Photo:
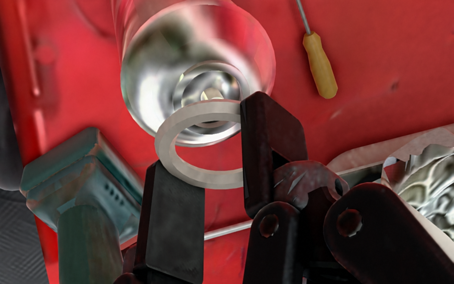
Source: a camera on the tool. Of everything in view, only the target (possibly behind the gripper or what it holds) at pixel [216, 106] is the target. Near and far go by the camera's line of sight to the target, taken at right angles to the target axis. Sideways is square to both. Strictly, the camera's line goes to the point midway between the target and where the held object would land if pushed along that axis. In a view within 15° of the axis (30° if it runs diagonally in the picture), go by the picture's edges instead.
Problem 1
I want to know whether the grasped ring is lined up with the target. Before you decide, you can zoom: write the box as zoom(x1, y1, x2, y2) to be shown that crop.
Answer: zoom(130, 50, 320, 240)
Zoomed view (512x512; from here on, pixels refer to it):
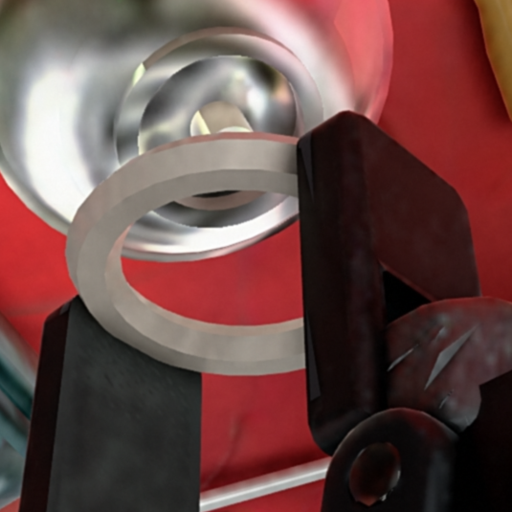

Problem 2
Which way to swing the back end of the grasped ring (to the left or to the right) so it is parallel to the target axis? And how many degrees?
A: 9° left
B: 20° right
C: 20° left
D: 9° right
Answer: B

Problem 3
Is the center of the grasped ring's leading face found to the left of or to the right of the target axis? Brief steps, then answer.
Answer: Leading end at (242, 247), target at (232, 153)
Gap along the axis ≈ 23.6 mm
Pushed straight on, it lands at (200, 158)
Its miss has a component of 30.9 px to the left
Scale that way ≈ 7.35 px/mm
Offset = 30.9 / 7.35 = 4.2 mm
Answer: left

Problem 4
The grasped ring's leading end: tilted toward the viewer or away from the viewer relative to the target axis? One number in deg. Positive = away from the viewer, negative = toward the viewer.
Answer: -12
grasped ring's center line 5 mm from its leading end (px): (242, 279)
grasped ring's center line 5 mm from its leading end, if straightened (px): (253, 269)
